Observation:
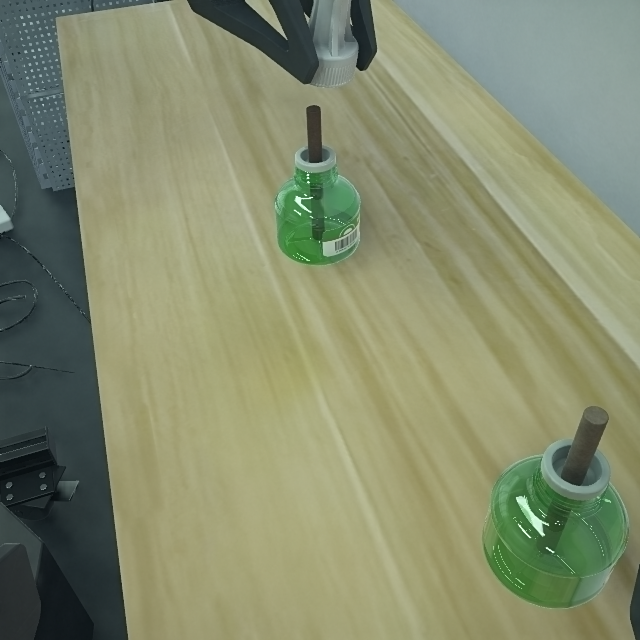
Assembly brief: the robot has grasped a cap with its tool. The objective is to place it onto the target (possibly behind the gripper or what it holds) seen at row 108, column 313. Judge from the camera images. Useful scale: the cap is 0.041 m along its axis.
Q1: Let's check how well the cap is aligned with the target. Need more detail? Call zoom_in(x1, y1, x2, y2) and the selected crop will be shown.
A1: zoom_in(230, 0, 400, 170)
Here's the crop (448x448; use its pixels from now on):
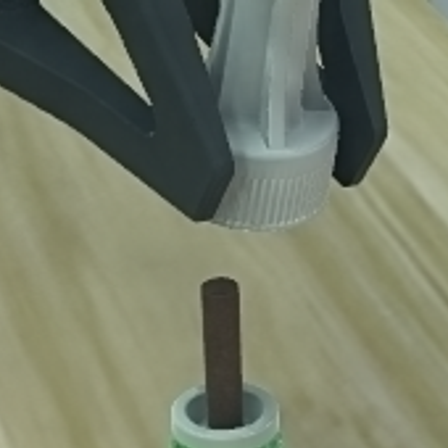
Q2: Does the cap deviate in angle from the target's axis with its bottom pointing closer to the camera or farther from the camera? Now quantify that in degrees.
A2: farther, 6 deg
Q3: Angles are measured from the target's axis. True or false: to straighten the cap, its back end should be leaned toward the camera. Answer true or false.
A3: false
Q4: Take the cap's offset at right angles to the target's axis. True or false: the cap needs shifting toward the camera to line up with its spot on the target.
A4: False
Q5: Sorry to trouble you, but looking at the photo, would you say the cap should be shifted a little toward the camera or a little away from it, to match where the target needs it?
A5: away
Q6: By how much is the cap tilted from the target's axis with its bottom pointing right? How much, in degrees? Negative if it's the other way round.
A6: -9
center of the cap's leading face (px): [244, 183]
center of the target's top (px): [219, 285]
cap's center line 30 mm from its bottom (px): [268, 15]
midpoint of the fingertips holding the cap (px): [293, 180]
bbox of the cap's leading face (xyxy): [159, 137, 329, 232]
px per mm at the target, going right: 5.4
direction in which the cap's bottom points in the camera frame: [-0.12, 0.63, 0.77]
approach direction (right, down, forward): [0.03, 0.71, 0.70]
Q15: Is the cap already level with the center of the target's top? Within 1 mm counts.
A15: no
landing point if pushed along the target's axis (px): [248, 307]
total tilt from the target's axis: 11 deg
